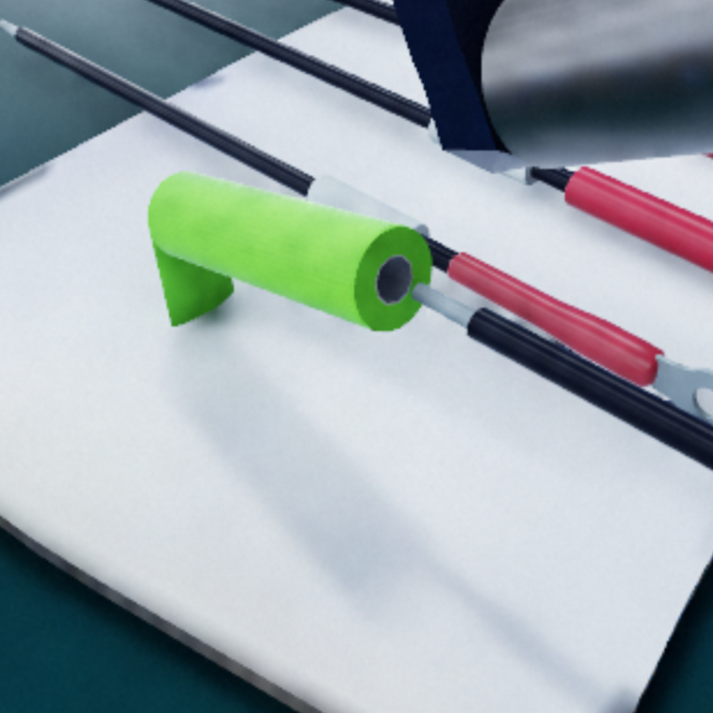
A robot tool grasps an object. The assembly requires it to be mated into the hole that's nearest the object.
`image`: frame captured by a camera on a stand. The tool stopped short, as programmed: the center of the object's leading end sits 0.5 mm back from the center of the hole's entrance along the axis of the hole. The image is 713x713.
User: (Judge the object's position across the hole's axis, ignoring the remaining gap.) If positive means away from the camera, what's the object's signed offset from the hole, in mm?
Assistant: +4.2 mm

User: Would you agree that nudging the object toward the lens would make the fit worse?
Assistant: No

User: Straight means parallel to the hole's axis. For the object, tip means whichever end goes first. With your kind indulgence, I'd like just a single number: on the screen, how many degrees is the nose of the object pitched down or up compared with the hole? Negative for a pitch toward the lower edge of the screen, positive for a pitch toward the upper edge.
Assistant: +8°

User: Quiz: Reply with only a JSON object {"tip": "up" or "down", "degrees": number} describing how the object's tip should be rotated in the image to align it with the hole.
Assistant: {"tip": "down", "degrees": 8}

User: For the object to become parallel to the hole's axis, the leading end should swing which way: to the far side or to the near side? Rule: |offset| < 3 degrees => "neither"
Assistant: Far side

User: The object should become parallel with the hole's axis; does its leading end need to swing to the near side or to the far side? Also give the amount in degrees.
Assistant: Far side, 6 degrees
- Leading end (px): (418, 291)
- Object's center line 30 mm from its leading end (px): (617, 397)
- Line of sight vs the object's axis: 54 degrees
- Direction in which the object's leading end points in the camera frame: [-0.67, -0.45, 0.59]
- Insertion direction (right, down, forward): [-0.65, -0.30, 0.70]
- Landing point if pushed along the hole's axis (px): (415, 290)
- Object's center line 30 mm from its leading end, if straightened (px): (620, 355)
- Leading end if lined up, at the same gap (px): (397, 280)
